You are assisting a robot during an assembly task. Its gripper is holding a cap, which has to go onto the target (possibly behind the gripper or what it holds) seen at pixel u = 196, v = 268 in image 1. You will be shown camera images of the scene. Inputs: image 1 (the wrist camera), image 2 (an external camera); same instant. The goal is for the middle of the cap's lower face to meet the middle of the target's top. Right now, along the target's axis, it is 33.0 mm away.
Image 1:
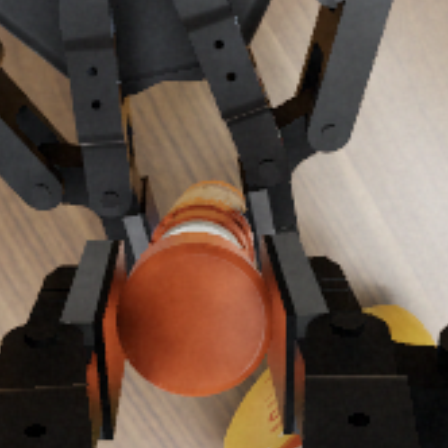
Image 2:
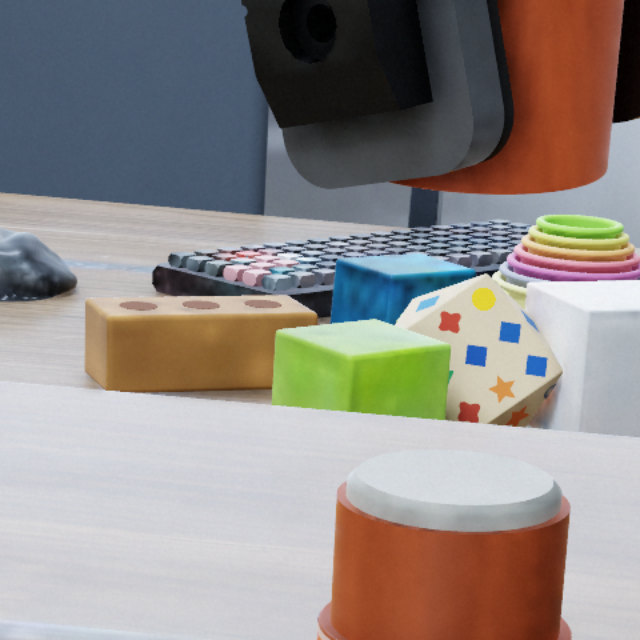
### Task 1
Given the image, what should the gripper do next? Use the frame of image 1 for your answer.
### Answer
Swing the cap's back end 4.5 degrees to the left and 3.3 degrees toward the bottom of the picture, pivoting on its leading end. Move the cap 1.6 mm to the left. Then guide it straight on.
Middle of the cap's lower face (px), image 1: [194, 298]
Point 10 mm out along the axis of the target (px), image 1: [194, 276]
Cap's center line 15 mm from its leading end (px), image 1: [194, 312]
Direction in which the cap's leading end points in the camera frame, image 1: [0.01, 0.09, 1.00]
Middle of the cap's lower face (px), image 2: [470, 160]
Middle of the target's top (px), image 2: [455, 475]
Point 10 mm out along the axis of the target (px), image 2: [463, 382]
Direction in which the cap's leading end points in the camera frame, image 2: [-0.05, 0.90, 0.43]
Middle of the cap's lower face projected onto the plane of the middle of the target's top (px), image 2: [446, 477]
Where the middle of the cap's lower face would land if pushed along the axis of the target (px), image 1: [203, 268]
